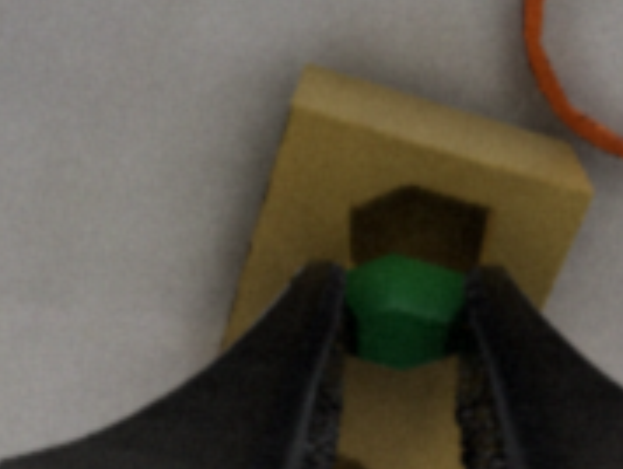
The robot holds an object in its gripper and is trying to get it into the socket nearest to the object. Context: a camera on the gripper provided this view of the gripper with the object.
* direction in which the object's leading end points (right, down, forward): [0.01, -0.22, 0.97]
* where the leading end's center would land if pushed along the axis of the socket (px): [401, 281]
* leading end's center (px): [401, 293]
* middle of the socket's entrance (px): [416, 249]
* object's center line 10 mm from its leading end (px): [400, 329]
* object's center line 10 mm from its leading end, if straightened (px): [401, 330]
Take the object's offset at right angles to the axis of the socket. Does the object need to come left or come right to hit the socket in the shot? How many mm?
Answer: Right, 2.5 mm
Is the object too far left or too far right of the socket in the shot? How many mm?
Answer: Left, 2.5 mm
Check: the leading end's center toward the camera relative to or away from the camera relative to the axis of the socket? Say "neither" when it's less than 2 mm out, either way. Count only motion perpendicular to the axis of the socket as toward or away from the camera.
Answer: away
